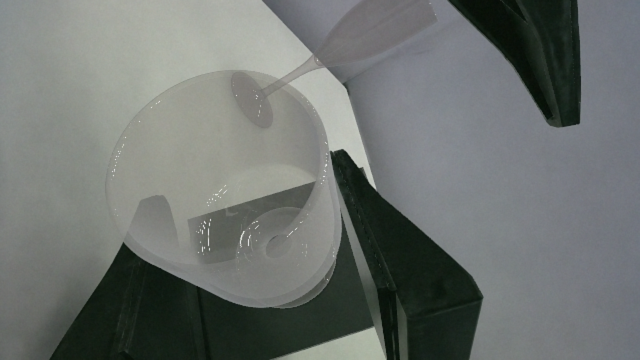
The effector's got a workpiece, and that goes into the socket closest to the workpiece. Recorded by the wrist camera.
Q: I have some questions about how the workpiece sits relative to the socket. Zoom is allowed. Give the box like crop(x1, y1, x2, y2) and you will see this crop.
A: crop(120, 60, 420, 360)
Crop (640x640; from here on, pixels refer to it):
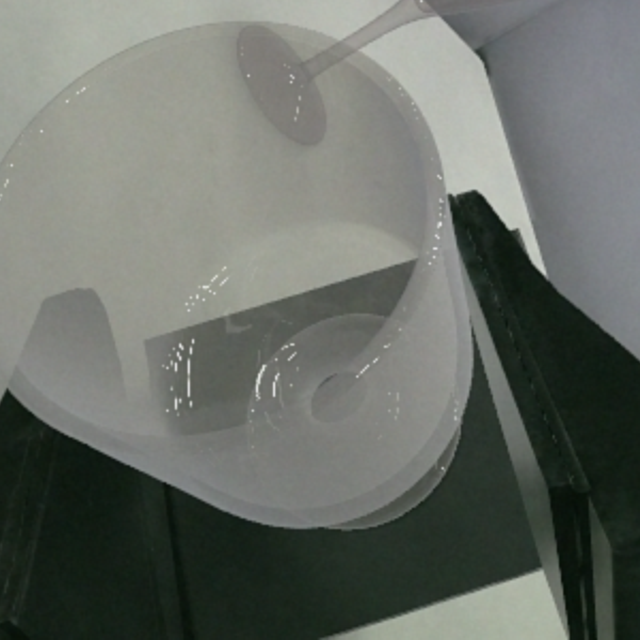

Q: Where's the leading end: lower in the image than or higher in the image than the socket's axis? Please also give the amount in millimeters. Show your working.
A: Leading end at (354, 418), socket at (356, 420)
Gap along the axis ≈ 16.7 mm
Pushed straight in, it lands at (363, 431)
Its miss has a component of 10.8 px down in the image
Scale that way ≈ 3.59 px/mm
Offset = 10.8 / 3.59 = 3.0 mm
So: 3.0 mm lower

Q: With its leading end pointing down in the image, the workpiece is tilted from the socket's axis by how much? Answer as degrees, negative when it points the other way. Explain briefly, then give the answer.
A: Leading end at (354, 418)
50 mm back along its center line: (308, 356)
If it were straight, that would be at (321, 367)
The difference has a component of 11.2 px up in the image
At about 4.71 px/mm, that's 11.2 / 4.71 = 2.4 mm
Its tail end leans asin(2.4 / 50) = 3° that way, so its leading end points down in the image
So: 3
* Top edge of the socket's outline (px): (359, 322)
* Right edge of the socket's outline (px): (459, 419)
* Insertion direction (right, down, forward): [0.06, 0.39, 0.92]
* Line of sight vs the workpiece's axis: 18 deg
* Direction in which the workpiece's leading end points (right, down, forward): [0.11, 0.43, 0.90]
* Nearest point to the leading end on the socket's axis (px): (347, 407)
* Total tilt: 4 deg
